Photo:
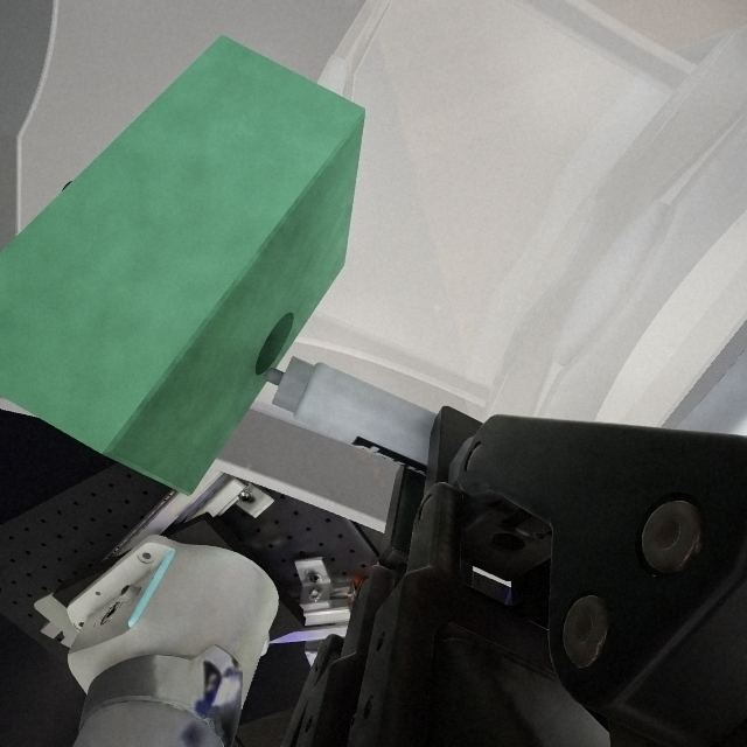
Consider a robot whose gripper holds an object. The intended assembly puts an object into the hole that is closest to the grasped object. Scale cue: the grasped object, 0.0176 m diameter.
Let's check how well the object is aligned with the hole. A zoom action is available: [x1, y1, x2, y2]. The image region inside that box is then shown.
[130, 270, 460, 600]
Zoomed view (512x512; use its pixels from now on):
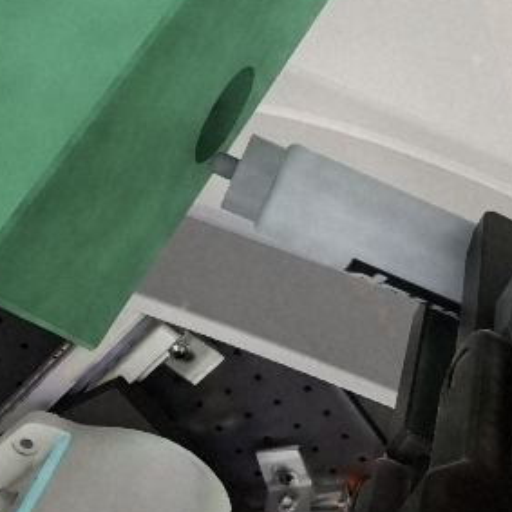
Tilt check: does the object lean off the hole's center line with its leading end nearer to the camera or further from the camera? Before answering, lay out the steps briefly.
If it were straight, the object would be seen about 76° from end-on
It's seen about 87° from end-on
Its back end leans 87 - 76 = 11° further from the camera, so its leading end points nearer to the camera
So: Nearer
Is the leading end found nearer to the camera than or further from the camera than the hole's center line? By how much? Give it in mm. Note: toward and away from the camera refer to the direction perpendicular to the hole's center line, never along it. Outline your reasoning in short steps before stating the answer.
Leading end at x=210, y=159, hole at x=225, y=115
Gap along the axis ≈ 3.6 mm
Pushed straight in, it lands at x=192, y=149
Its miss has a component of 11.7 px nearer to the camera
Scale that way ≈ 1.45 px/mm
Offset = 11.7 / 1.45 = 8.1 mm
So: Nearer, 8.1 mm
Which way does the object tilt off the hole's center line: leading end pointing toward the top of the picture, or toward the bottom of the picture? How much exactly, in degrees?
Down, 5°
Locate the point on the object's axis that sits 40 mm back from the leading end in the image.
x=415, y=248
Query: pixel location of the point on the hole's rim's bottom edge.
x=197, y=163
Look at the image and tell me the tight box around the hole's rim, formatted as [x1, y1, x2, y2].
[194, 66, 254, 163]
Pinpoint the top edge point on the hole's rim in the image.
x=252, y=67
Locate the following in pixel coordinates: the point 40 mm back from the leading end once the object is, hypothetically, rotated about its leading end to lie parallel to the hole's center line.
x=410, y=270
